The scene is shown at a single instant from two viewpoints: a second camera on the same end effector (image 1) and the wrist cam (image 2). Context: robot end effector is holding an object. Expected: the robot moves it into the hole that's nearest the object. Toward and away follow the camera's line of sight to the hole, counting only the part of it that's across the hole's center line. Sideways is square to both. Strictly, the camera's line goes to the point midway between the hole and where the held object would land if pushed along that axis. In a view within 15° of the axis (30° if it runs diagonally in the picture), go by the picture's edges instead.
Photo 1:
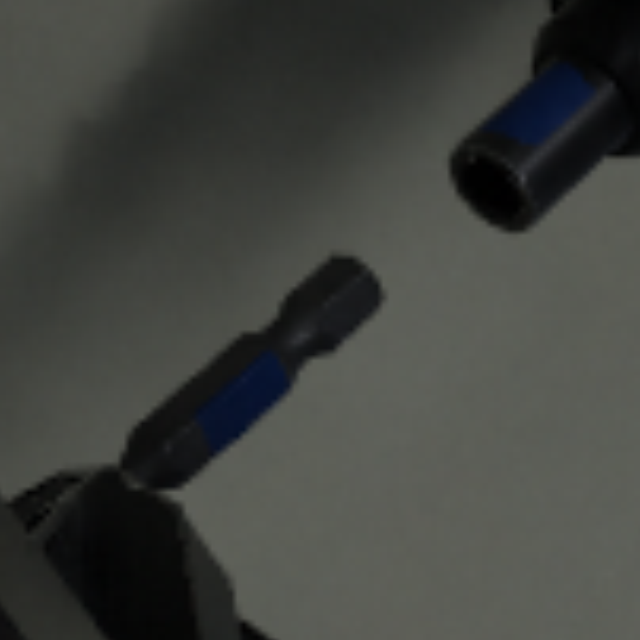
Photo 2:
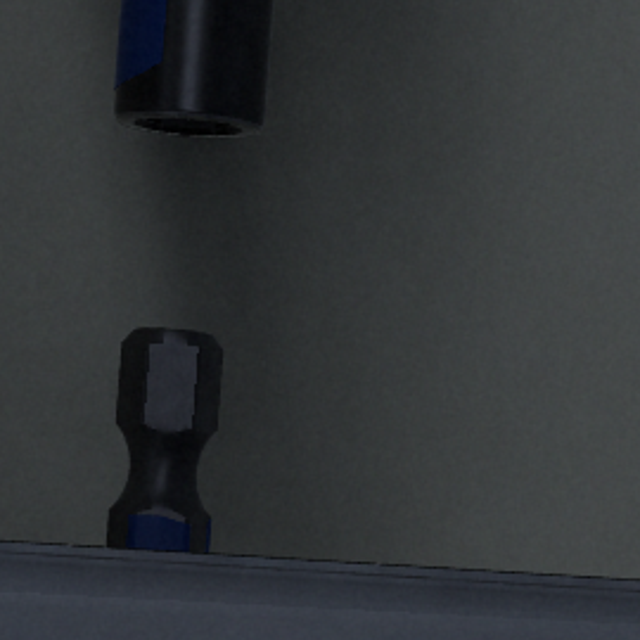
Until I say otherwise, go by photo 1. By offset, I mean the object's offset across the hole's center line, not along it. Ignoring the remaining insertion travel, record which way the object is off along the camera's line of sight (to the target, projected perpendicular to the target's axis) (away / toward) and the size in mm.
Away, 5 mm
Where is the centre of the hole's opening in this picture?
(490, 189)
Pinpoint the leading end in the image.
(361, 278)
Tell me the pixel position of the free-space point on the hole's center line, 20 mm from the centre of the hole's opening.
(344, 322)
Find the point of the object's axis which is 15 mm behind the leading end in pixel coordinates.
(245, 381)
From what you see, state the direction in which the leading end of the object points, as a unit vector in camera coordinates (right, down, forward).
[0.69, -0.56, 0.45]
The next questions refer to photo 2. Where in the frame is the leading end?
(173, 330)
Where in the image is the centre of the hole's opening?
(188, 126)
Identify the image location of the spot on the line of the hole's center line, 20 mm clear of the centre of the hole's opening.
(165, 421)
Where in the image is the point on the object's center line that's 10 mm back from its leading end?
(162, 474)
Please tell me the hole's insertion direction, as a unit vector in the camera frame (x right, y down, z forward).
[0.08, -1.00, 0.05]
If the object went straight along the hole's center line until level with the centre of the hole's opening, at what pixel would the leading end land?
(189, 136)
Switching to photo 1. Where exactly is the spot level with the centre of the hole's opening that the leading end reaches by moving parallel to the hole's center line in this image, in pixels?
(457, 192)
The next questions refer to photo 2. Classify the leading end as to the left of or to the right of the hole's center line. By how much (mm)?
0 mm
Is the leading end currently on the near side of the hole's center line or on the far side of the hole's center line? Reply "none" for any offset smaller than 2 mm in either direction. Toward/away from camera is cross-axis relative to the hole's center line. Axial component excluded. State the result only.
far side
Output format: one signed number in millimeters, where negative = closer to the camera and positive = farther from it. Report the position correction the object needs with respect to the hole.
-5
